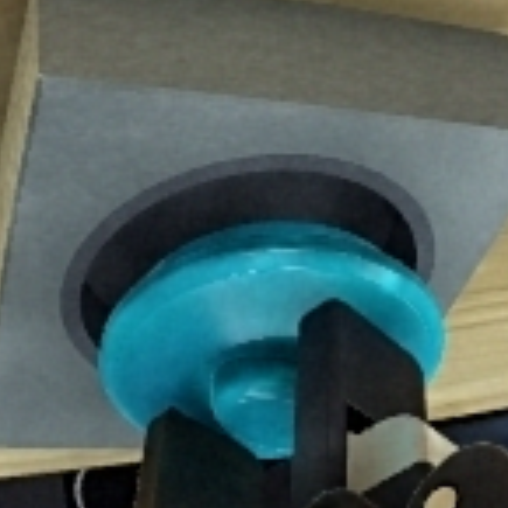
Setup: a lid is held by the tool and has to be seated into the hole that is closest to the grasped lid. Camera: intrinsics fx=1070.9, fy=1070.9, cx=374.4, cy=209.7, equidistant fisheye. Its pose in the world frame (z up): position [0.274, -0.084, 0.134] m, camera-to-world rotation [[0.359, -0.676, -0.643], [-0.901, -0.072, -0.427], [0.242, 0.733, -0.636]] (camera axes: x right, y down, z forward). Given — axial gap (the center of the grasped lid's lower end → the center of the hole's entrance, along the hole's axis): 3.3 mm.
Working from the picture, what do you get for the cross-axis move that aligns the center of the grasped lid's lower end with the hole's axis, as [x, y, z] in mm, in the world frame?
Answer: [2.3, 3.1, 0.0]
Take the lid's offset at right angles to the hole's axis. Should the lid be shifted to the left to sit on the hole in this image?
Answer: Yes
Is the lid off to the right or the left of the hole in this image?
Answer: The right
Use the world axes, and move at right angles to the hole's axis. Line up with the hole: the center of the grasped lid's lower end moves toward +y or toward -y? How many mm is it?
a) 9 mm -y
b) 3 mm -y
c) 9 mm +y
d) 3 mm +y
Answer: d
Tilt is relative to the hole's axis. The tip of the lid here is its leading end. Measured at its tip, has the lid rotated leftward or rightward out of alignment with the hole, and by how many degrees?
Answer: Rightward, 5°
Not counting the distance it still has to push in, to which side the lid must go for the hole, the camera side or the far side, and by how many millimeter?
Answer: To the camera side, 3 mm.
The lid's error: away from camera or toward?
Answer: Away from the camera.
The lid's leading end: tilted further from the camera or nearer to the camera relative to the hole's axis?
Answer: further
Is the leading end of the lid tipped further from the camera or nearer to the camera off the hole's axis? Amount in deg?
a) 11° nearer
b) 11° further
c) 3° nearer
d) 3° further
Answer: d
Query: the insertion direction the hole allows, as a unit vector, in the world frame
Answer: [0.00, 0.00, -1.00]
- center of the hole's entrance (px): (250, 293)
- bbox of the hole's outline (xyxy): [81, 170, 415, 389]
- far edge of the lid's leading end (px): (284, 397)
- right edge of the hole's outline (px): (419, 255)
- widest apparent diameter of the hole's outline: 342 px
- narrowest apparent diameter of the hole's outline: 210 px
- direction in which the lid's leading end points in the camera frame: [-0.16, -0.71, 0.69]
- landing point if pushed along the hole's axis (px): (263, 302)
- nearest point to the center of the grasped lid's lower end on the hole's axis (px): (254, 308)
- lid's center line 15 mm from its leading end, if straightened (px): (284, 392)
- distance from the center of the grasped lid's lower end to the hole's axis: 4 mm
